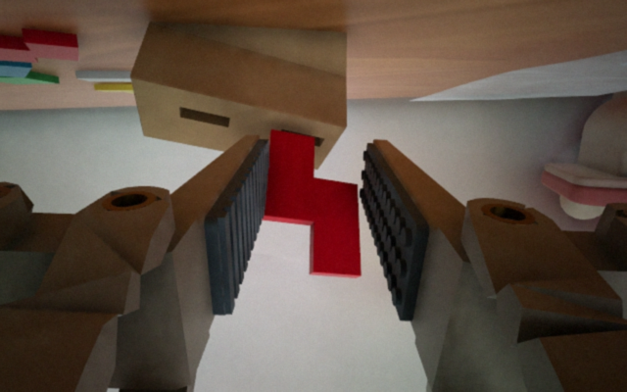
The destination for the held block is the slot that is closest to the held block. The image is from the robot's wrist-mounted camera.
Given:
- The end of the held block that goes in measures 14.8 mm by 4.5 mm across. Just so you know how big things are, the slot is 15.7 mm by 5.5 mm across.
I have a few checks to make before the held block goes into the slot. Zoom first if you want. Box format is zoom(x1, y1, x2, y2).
zoom(190, 80, 410, 300)
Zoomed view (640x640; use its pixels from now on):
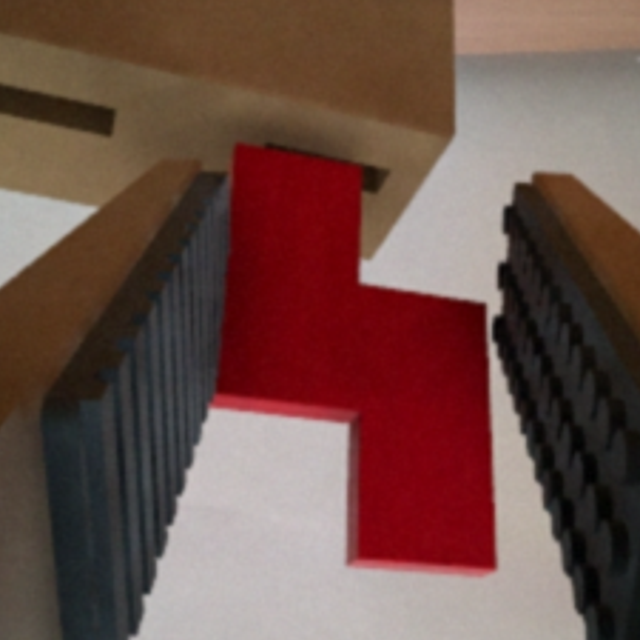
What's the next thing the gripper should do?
Shift the held block 3.3 mm to the right and 5.8 mm away from the viewer. Then push it straight in.
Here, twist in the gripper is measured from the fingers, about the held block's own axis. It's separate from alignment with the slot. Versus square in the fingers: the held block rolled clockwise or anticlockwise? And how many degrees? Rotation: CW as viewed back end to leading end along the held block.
Clockwise, 16°
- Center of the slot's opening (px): (323, 169)
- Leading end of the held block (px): (295, 164)
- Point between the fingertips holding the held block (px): (363, 266)
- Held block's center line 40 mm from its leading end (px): (277, 508)
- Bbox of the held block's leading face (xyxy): [228, 141, 362, 185]
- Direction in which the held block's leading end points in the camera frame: [0.02, -0.91, 0.41]
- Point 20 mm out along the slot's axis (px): (315, 315)
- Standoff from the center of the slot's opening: 3.7 mm
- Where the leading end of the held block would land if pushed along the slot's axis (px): (297, 138)
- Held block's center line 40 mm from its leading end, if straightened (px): (270, 504)
